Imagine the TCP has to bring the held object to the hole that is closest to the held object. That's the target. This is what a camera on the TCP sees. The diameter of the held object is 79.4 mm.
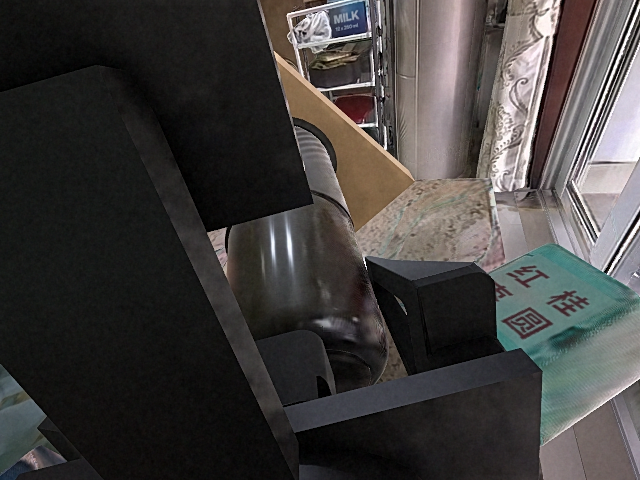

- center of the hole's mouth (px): (285, 168)
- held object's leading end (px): (282, 172)
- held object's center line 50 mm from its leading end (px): (287, 205)
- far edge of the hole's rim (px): (284, 205)
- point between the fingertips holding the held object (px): (298, 288)
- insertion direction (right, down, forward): [-0.08, -0.67, 0.74]
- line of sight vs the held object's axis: 26.8°
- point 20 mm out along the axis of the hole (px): (285, 179)
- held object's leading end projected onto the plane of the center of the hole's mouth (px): (283, 155)
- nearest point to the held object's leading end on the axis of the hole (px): (285, 186)
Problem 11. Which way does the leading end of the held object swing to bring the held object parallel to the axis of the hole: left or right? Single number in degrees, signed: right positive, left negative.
+3.5
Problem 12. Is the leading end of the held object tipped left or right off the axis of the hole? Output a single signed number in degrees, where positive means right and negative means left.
-3.5
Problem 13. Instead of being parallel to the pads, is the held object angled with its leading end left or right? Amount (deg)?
0.0°
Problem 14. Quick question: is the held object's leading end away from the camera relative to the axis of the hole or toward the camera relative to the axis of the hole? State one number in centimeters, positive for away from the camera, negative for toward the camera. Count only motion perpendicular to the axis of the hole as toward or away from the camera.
-1.26
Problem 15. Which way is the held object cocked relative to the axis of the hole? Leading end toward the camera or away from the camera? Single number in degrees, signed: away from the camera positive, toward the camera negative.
+3.8
